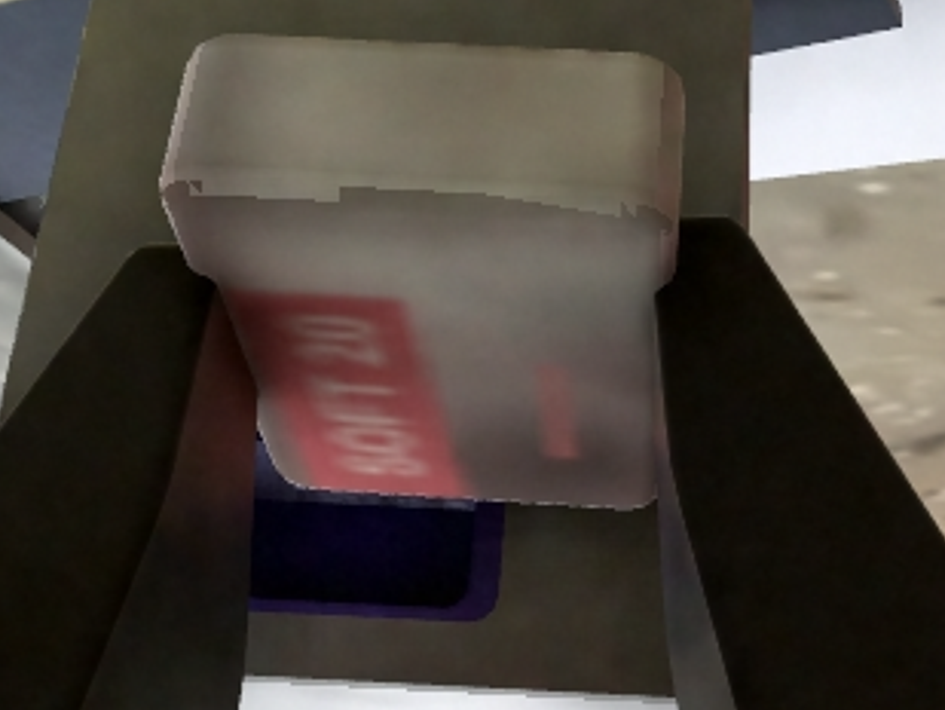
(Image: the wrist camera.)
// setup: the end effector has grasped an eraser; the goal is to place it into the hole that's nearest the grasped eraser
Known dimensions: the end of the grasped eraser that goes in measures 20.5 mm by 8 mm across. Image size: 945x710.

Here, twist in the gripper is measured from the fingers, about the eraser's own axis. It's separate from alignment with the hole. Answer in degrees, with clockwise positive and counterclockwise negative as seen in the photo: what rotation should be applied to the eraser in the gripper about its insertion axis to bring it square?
-7°
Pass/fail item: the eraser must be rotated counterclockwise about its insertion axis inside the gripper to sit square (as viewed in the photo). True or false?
True
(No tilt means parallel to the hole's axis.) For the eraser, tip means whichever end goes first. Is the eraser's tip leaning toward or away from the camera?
It's leaning toward the camera.
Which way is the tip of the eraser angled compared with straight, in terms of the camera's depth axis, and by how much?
Toward the camera, 3°
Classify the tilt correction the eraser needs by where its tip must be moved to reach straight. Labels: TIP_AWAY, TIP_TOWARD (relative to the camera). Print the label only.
TIP_AWAY
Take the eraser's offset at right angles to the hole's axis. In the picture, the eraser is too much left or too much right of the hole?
Too much right
